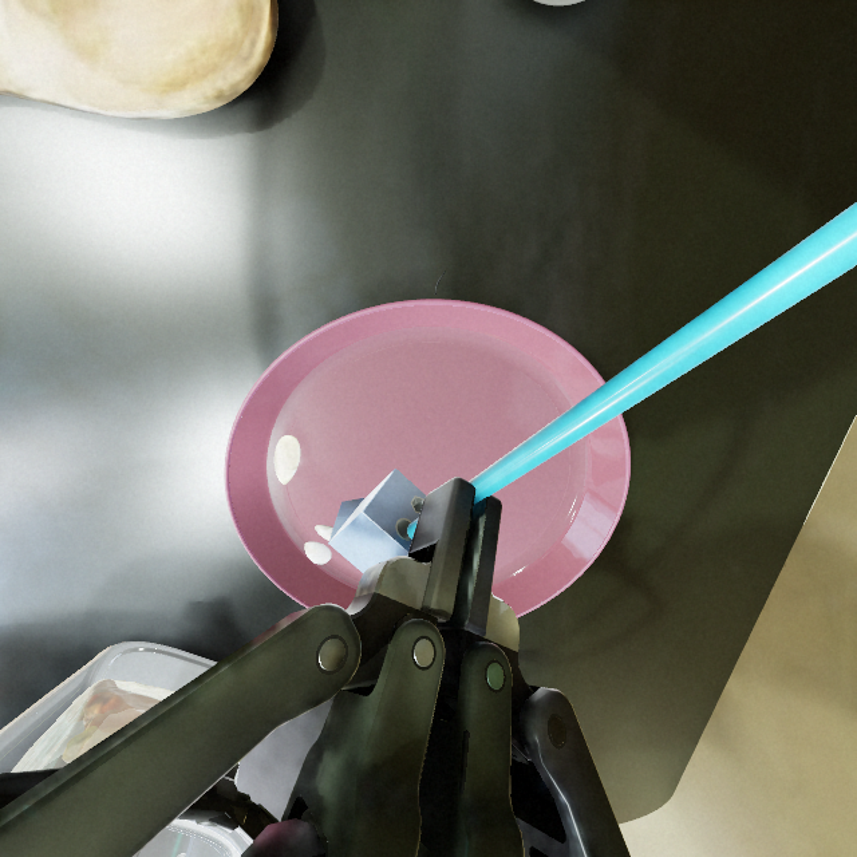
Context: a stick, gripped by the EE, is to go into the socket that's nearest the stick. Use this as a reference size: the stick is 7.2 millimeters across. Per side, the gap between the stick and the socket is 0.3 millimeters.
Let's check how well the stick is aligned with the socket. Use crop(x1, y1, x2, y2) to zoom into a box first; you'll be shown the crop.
crop(360, 490, 500, 630)
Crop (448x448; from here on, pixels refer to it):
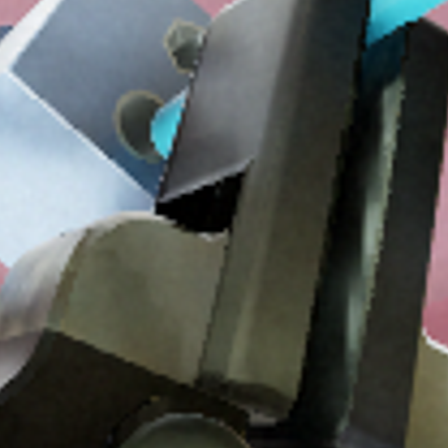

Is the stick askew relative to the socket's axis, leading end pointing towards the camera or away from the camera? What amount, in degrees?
Away, 4°

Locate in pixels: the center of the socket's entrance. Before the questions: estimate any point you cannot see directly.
[146, 125]

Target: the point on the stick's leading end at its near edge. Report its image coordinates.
[153, 150]

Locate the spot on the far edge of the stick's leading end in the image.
[192, 121]

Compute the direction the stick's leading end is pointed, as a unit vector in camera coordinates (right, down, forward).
[-0.53, 0.55, 0.65]

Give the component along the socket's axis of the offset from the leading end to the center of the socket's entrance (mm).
4 mm

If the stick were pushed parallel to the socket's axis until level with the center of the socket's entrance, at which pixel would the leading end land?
[157, 147]
